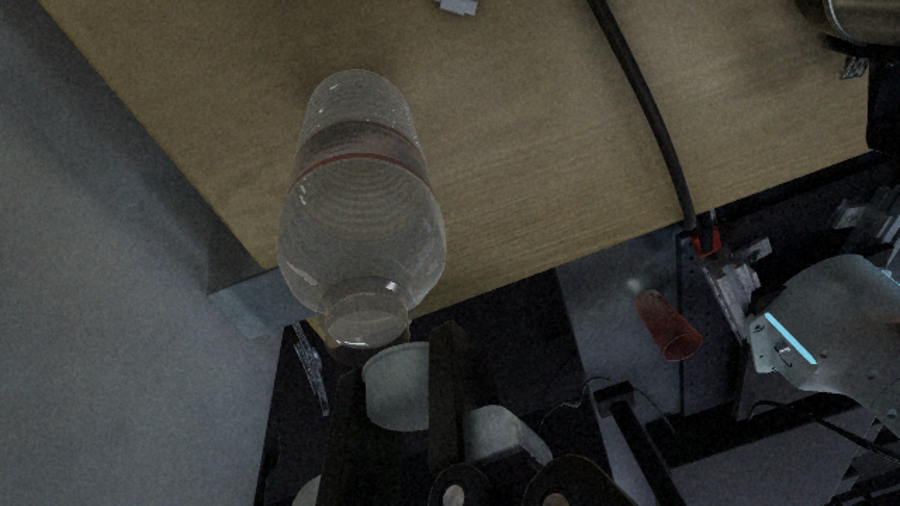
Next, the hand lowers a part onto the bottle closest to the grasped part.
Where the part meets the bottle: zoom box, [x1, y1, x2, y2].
[250, 220, 520, 490]
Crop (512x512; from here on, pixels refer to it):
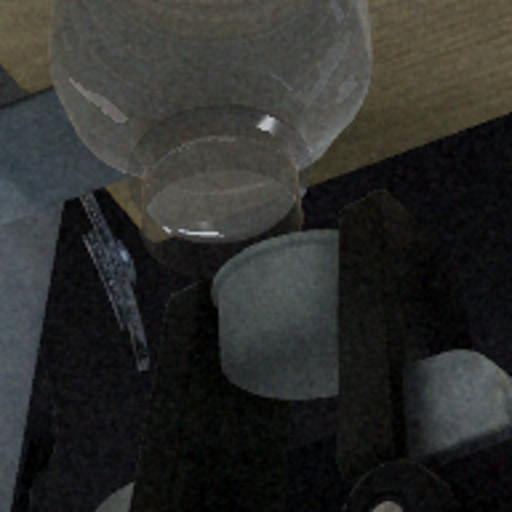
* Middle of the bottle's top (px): (222, 192)
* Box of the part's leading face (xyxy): [212, 228, 406, 327]
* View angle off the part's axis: 61 deg
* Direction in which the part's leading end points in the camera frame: [-0.14, -0.72, 0.68]
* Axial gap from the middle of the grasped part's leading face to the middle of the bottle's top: 2.00 cm
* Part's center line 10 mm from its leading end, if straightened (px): (319, 341)
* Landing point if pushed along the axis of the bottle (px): (297, 184)
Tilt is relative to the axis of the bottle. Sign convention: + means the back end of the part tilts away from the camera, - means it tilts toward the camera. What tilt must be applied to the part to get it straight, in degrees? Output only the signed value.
-9
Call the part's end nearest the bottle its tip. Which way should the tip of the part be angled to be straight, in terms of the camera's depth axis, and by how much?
Away from the camera, 9°
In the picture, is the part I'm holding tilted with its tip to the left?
No
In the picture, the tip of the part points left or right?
right
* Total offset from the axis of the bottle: 1.24 cm
